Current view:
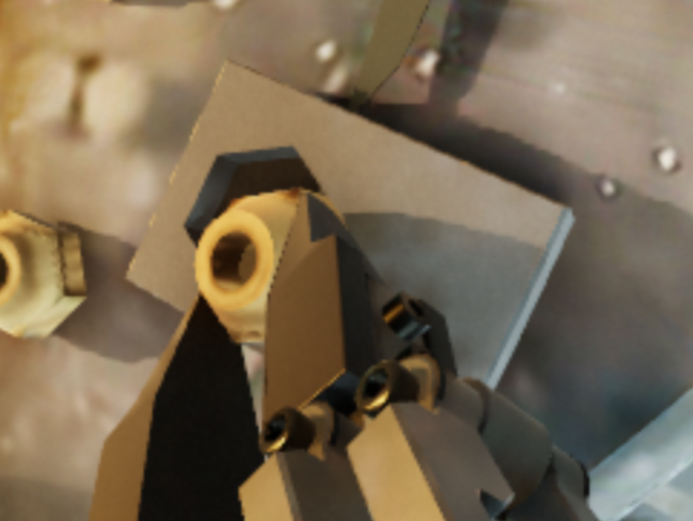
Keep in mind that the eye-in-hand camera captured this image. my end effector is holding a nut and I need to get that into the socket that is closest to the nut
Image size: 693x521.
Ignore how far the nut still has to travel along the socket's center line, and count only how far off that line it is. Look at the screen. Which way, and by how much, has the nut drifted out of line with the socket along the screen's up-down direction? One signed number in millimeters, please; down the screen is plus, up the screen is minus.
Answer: +7.8 mm

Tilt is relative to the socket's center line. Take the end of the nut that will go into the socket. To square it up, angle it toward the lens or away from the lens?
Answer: Away from the lens

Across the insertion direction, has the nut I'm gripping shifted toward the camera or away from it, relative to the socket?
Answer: It has shifted toward the camera.

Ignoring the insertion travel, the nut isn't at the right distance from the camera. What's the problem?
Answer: It's too close to the camera.
